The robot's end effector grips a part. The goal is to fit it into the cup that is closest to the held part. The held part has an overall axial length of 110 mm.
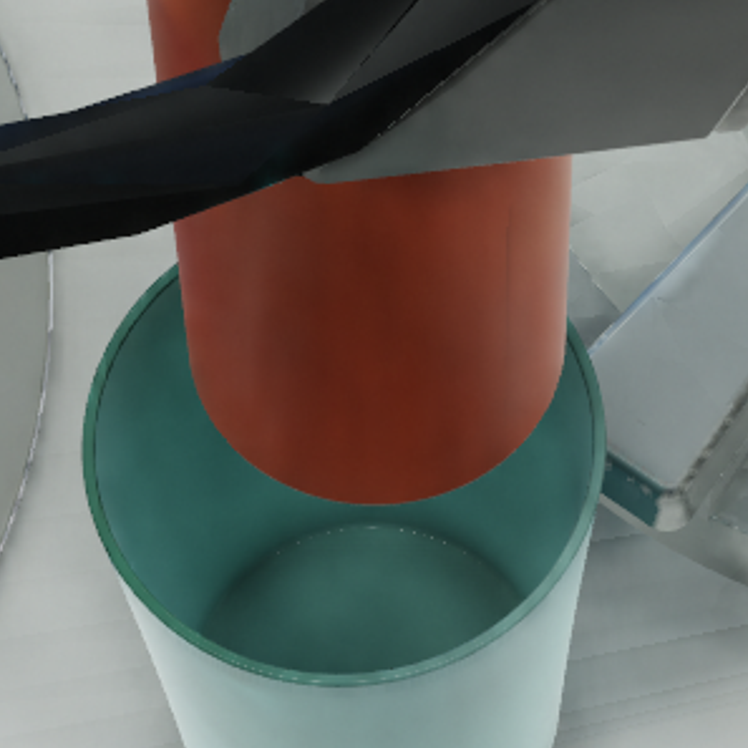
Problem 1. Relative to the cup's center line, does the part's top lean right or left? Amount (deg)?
right, 1 deg
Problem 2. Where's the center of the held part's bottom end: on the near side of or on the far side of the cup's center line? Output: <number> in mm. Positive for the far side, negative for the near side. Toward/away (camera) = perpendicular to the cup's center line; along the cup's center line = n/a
7.0
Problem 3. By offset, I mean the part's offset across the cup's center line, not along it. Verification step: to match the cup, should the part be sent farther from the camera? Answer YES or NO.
NO
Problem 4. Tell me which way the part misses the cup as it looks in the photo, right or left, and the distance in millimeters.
Right, 3.7 millimeters
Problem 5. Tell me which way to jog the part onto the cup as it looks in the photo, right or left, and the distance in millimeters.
Left, 3.7 millimeters
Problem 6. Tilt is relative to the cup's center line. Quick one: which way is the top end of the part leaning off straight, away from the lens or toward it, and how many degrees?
Away from the lens, 5°
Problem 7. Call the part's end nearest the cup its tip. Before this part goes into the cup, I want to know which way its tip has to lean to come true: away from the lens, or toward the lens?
Away from the lens
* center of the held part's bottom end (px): (376, 345)
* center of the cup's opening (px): (343, 438)
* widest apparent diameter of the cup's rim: 501 px
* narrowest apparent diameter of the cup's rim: 454 px
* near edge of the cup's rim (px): (363, 673)
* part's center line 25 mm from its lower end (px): (371, 199)
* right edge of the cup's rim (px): (593, 416)
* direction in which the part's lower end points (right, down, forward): [0.03, 0.51, 0.86]
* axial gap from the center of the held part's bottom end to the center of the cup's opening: 4.0 mm
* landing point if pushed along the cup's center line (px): (378, 363)
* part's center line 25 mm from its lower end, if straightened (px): (367, 223)
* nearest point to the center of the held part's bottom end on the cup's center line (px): (341, 420)
